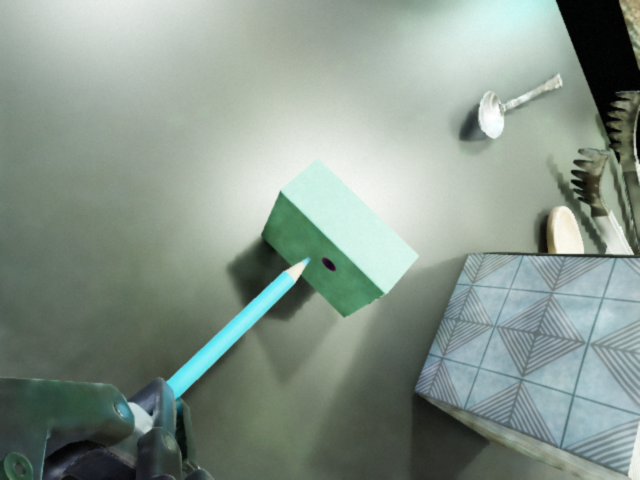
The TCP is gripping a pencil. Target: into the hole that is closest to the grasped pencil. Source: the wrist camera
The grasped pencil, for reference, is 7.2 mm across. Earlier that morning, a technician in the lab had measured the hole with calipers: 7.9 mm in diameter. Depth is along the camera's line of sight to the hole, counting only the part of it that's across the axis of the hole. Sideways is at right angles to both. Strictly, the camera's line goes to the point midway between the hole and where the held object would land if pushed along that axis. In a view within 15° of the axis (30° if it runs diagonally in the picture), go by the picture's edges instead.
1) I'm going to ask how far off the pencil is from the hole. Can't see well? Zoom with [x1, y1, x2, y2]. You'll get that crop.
[270, 200, 380, 310]
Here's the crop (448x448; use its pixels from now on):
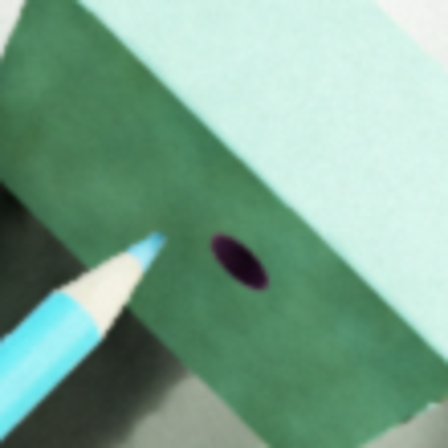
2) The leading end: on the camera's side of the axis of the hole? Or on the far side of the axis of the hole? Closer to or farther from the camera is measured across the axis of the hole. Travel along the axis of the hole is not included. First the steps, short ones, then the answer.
Leading end at (162, 234), hole at (239, 262)
Gap along the axis ≈ 5.4 mm
Pushed straight in, it lands at (193, 204)
Its miss has a component of 8.5 px towards the camera
Scale that way ≈ 3.75 px/mm
Offset = 8.5 / 3.75 = 2.3 mm
Answer: Camera's side
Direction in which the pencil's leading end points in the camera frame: [0.63, -0.60, 0.49]
